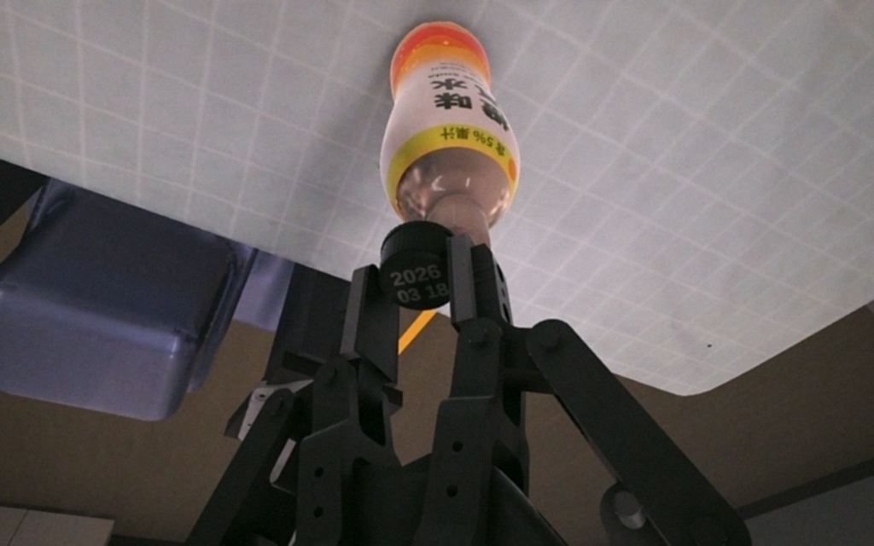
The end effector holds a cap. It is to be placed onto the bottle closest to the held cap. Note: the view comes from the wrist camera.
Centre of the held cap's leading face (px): (422, 253)
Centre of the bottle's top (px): (459, 251)
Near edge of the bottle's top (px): (458, 225)
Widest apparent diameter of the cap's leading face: 82 px
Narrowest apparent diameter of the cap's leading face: 64 px
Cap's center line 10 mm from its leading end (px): (420, 271)
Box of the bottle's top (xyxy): [427, 226, 490, 274]
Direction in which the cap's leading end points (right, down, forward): [0.04, -0.65, 0.75]
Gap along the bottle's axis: 6 mm
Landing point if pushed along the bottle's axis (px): (422, 243)
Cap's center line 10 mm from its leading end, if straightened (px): (422, 272)

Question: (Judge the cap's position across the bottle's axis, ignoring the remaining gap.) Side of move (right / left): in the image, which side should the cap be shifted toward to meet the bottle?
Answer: Right

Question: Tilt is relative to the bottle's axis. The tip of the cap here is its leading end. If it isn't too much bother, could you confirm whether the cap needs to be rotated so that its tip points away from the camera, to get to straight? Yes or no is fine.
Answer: No

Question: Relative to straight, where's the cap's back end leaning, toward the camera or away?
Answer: It's leaning toward the camera.

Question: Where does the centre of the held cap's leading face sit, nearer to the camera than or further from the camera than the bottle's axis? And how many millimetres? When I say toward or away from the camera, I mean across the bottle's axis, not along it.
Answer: Nearer, 5 mm

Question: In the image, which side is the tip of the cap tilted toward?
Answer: Right

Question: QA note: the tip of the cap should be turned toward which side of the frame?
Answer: Left
